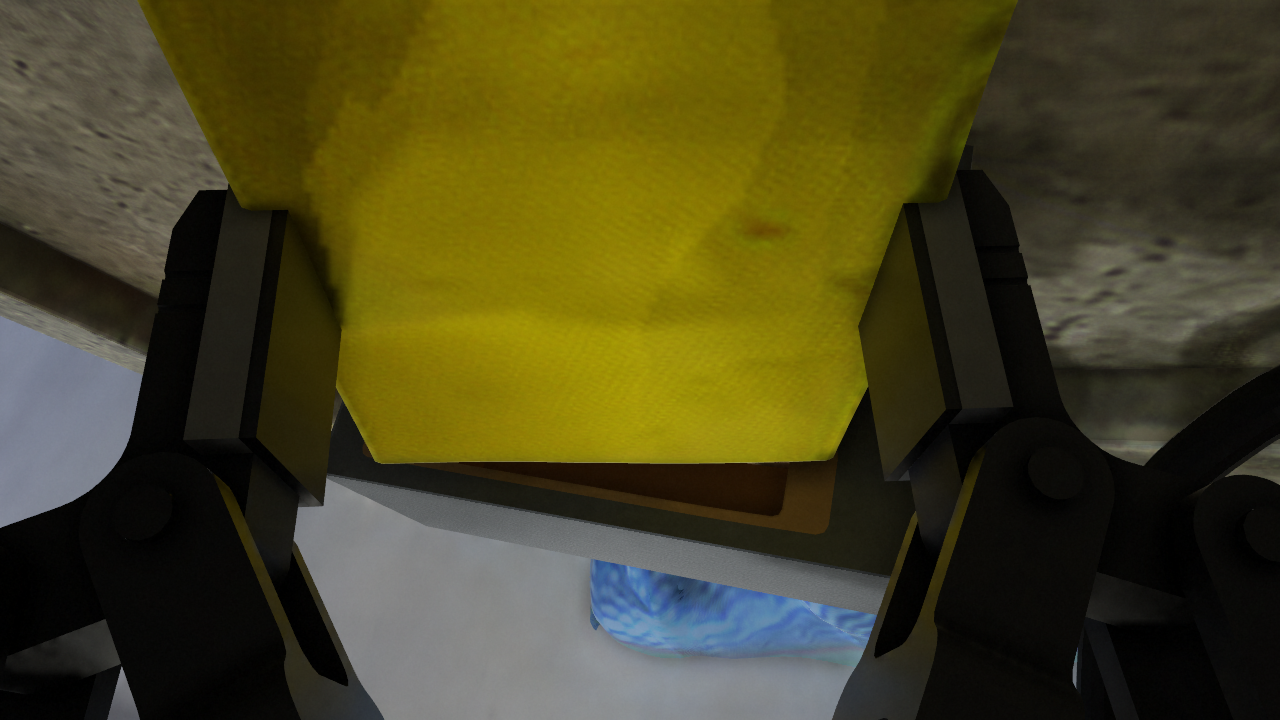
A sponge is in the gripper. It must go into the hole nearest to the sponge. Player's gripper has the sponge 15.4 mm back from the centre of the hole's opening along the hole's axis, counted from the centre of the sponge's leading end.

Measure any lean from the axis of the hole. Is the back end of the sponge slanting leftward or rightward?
It slants rightward.
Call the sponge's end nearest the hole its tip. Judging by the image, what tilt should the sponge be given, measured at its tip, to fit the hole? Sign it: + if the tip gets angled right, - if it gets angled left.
17°
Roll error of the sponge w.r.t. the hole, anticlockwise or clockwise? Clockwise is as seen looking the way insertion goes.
anticlockwise
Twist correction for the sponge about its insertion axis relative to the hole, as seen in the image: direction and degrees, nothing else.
clockwise 16°
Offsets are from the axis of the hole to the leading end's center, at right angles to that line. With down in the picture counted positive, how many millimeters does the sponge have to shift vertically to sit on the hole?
-4 mm
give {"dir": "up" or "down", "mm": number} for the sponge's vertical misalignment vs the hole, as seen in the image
{"dir": "down", "mm": 4}
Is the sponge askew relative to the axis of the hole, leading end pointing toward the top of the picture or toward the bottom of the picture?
down
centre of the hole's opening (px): (584, 438)
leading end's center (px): (604, 426)
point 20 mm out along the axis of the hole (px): (545, 400)
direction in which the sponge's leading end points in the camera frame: [-0.02, 0.55, 0.84]
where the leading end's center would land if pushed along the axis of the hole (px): (629, 453)
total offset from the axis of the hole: 10 mm
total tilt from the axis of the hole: 19°
